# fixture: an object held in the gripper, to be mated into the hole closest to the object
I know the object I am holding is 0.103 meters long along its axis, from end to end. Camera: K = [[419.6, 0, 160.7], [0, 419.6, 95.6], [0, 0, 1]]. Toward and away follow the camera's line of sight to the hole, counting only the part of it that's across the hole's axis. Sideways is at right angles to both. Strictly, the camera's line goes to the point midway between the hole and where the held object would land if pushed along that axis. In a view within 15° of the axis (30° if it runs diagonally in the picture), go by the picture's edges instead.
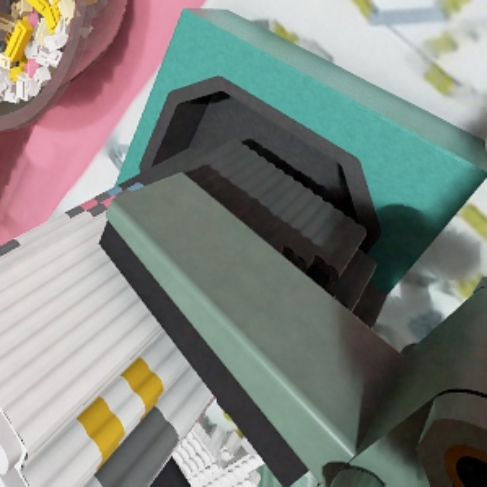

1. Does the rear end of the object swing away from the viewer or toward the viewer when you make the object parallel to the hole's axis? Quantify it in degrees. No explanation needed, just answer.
Toward, 3°
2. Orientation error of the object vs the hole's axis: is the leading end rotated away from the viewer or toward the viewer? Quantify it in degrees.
Toward, 3°
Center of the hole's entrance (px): (239, 194)
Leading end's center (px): (255, 247)
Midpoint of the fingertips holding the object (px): (85, 284)
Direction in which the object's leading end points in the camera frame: [0.62, -0.18, 0.77]
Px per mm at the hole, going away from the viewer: 2.2
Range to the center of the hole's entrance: 17.0 cm
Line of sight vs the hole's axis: 33°
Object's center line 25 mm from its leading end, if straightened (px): (222, 282)
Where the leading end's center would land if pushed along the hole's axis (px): (268, 232)
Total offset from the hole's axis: 0.0174 m
